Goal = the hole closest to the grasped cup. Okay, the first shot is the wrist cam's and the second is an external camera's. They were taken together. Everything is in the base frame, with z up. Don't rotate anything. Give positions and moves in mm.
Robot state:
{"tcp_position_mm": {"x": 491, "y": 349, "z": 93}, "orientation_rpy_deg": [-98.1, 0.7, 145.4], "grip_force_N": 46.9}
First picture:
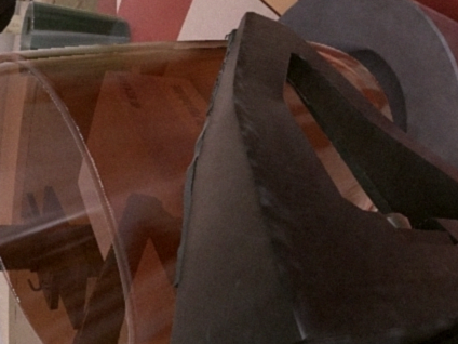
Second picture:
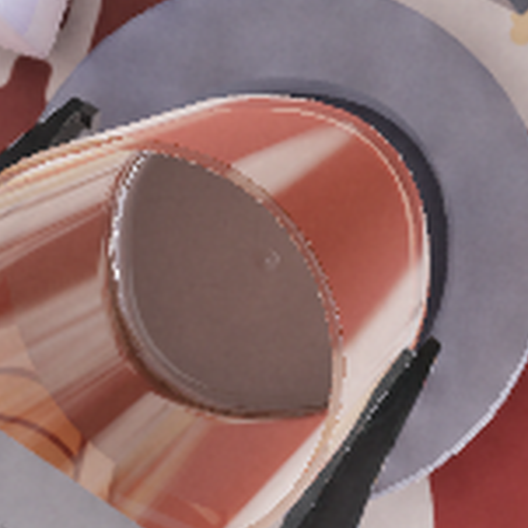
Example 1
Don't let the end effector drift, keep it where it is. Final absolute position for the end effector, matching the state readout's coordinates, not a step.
{"x": 491, "y": 349, "z": 93}

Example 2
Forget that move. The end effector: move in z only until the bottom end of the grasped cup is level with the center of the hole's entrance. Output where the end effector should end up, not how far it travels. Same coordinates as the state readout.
{"x": 491, "y": 349, "z": 80}
